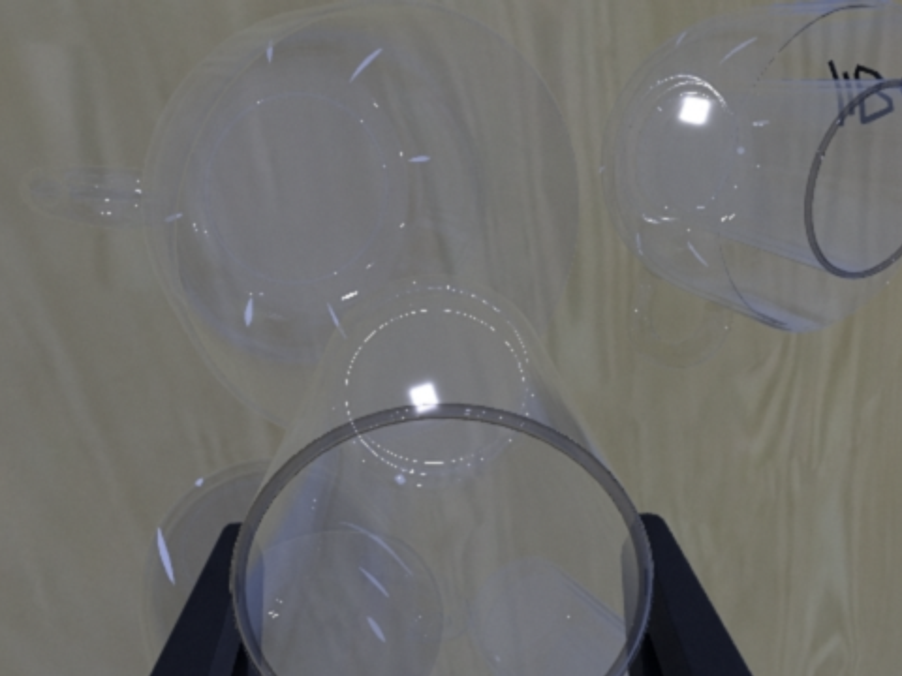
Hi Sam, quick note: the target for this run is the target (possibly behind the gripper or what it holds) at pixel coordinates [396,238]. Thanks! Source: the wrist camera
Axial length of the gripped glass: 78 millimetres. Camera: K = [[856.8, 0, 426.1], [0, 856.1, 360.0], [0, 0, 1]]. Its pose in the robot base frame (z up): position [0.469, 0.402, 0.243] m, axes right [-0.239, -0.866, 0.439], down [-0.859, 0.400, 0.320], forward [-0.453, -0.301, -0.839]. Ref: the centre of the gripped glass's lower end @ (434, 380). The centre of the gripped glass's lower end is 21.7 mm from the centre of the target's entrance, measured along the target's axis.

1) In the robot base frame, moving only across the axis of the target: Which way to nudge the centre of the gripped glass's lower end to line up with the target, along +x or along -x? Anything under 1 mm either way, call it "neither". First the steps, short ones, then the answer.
Move right ≈ 1.4 mm, along [-0.27, -0.96, 0.00]
Move toward the bottom of the picture ≈ -25.9 mm, along [-0.96, 0.27, 0.00]
x: 1.4 × -0.27 + -25.9 × -0.96 = 24.5 mm
Final answer: +x
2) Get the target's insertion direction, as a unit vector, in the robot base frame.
[0.00, 0.00, -1.00]
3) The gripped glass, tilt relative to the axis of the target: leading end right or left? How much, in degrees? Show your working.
Leading end at (434, 380)
50 mm back along its center line: (438, 494)
If it were straight, that would be at (570, 483)
The difference has a component of 120.4 px left
At about 5.53 px/mm, that's 120.4 / 5.53 = 21.8 mm
Its back end leans asin(21.8 / 50) = 26° that way, so its leading end points right
Final answer: 26° right
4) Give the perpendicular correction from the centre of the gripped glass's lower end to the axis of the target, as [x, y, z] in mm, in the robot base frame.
[24.6, -8.3, 0.0]
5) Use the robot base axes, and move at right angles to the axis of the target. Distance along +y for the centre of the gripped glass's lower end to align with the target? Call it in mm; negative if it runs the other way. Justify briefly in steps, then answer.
Move right ≈ 1.4 mm, along [-0.27, -0.96, 0.00]
Move toward the bottom of the picture ≈ -25.9 mm, along [-0.96, 0.27, 0.00]
y: 1.4 × -0.96 + -25.9 × 0.27 = -8.3 mm
Final answer: -8.3
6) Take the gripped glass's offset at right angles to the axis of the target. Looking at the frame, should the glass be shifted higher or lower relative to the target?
Higher
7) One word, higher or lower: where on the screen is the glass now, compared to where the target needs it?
lower
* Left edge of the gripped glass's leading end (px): (323, 381)
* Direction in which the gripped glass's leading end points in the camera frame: [0.00, -0.34, 0.94]
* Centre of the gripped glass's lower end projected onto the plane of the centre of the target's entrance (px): (392, 348)
